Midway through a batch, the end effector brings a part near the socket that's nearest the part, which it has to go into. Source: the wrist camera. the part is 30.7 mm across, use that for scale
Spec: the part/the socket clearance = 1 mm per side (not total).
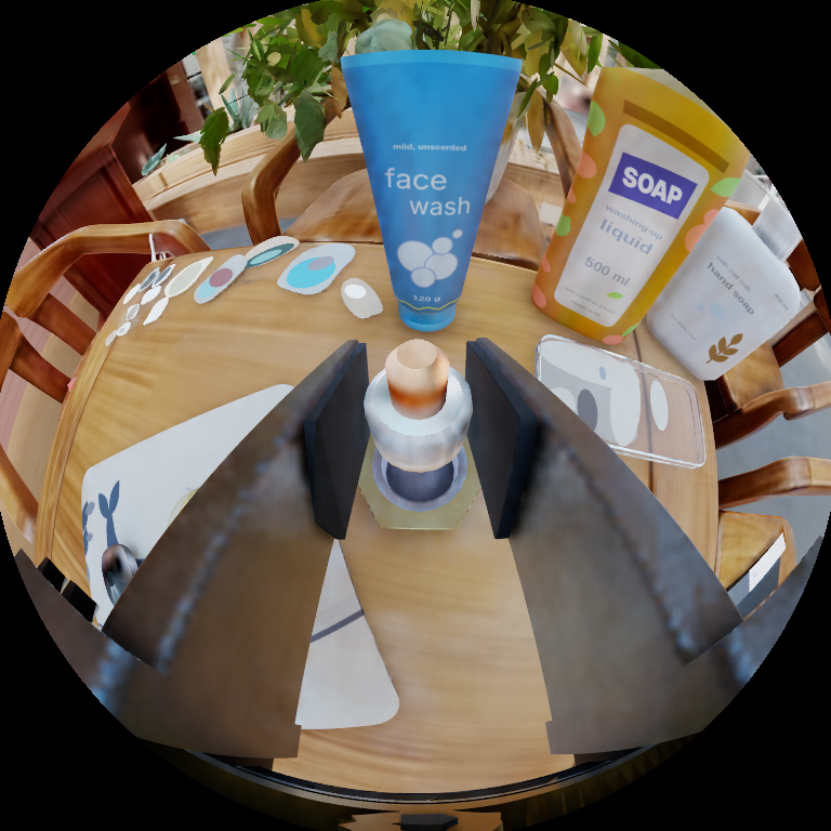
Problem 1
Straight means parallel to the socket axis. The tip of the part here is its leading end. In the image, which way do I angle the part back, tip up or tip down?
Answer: Tip up
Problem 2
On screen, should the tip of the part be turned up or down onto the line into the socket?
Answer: up
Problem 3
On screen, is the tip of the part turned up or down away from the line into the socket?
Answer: down
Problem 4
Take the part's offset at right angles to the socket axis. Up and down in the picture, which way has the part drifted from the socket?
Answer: Up
